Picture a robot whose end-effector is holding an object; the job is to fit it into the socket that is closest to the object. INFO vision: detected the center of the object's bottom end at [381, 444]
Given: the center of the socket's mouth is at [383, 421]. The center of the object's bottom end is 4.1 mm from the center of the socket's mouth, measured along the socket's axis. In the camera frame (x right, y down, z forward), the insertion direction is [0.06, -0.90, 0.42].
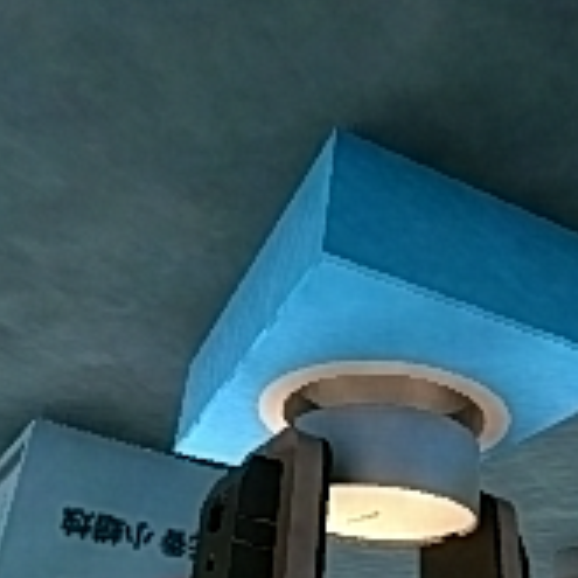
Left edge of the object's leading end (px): [285, 437]
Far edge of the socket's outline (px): [381, 458]
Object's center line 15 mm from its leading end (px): [376, 518]
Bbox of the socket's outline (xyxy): [282, 373, 485, 458]
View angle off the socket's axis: 66°
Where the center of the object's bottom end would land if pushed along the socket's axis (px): [383, 425]
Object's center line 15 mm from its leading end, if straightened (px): [377, 518]
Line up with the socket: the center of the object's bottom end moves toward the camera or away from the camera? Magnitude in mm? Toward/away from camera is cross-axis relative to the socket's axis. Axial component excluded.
Toward, 2 mm
